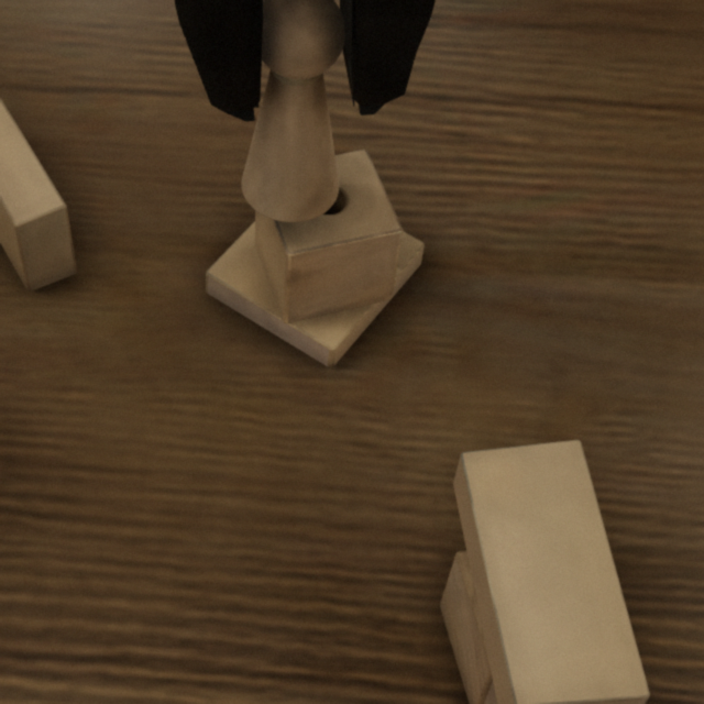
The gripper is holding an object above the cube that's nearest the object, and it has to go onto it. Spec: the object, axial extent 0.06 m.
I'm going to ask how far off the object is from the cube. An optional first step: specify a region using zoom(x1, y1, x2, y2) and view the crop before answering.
zoom(40, 0, 460, 420)
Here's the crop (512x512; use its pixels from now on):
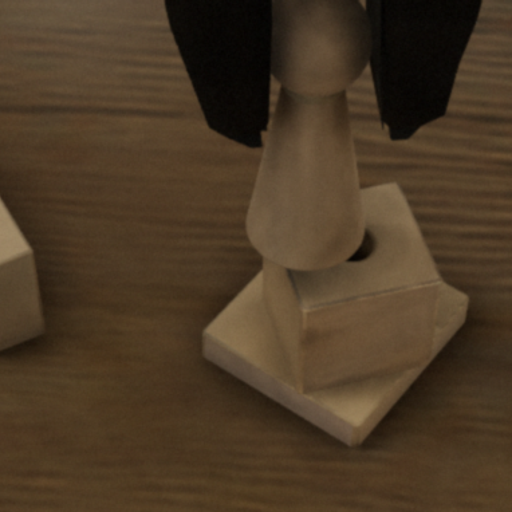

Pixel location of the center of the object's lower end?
(305, 227)

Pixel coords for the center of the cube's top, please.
(352, 243)

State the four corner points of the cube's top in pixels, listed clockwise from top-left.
(261, 207), (399, 179), (444, 280), (302, 311)

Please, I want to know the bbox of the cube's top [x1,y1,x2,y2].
[261, 179, 444, 311]

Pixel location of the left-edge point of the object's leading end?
(246, 223)

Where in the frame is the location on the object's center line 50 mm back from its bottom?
(316, 39)

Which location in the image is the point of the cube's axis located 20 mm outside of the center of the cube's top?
(357, 177)

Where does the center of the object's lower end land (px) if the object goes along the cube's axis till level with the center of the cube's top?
(304, 254)

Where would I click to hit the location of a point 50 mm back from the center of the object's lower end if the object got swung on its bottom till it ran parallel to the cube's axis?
(313, 43)

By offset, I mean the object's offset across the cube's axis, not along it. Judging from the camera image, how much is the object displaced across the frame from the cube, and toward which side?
10 mm toward the left

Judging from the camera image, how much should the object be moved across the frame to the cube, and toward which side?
10 mm toward the right

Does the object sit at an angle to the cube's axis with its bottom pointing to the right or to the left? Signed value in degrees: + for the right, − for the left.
-1

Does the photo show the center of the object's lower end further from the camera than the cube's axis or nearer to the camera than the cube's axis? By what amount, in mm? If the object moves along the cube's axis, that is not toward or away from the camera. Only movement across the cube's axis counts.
Nearer, 4 mm

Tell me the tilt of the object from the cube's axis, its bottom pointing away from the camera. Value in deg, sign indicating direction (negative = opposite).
-1

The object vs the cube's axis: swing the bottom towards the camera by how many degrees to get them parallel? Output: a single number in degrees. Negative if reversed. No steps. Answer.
-1
